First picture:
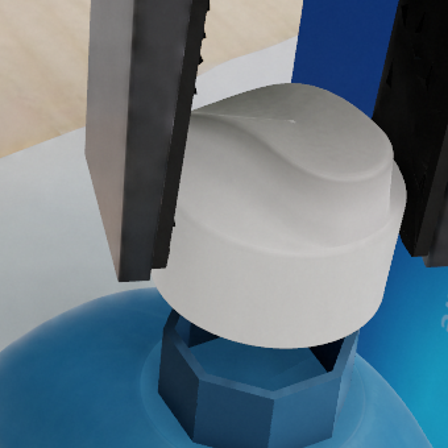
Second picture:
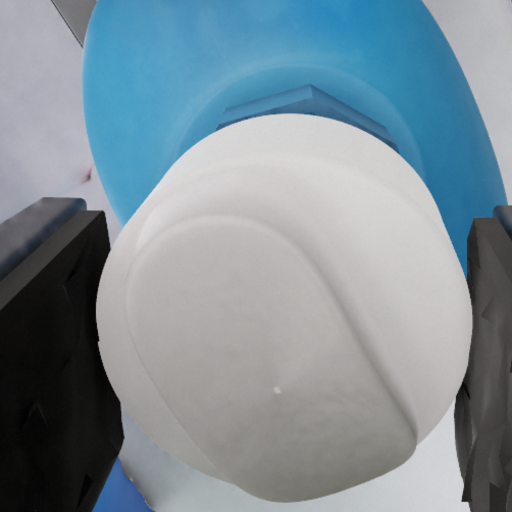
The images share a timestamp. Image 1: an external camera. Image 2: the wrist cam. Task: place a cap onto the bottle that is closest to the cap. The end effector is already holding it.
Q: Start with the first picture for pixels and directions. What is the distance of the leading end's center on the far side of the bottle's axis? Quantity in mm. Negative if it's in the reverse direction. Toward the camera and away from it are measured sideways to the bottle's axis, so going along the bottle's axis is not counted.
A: 2.8
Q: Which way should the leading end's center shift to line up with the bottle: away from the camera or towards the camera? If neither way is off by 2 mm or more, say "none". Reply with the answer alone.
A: towards
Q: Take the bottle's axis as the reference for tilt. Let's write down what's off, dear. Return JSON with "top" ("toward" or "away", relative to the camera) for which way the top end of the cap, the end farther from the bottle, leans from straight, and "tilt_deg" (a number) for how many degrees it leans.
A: {"top": "away", "tilt_deg": 5}
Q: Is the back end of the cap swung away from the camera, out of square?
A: Yes
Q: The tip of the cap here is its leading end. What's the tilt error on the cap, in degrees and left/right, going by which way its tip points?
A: 2° left
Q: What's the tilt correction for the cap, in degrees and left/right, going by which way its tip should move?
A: 2° right
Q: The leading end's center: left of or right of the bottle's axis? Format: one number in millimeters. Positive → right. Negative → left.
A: -0.3
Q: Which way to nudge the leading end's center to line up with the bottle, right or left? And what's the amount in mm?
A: 0.3 mm right
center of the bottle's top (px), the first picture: (262, 326)
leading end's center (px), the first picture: (267, 270)
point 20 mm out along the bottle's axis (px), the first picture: (276, 216)
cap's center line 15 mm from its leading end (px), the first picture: (282, 180)
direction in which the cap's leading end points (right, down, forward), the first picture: [-0.17, 0.74, 0.66]
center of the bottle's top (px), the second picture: (298, 222)
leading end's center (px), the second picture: (293, 268)
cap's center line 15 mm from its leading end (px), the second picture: (284, 334)
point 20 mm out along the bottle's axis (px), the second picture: (300, 282)
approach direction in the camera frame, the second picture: [-0.04, -0.35, 0.93]
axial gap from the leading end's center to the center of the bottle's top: 7.8 mm
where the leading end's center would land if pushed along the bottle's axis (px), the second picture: (293, 246)
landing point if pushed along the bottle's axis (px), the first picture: (262, 311)
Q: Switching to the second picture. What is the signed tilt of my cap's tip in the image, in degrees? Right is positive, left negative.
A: 3°
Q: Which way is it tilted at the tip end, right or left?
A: right
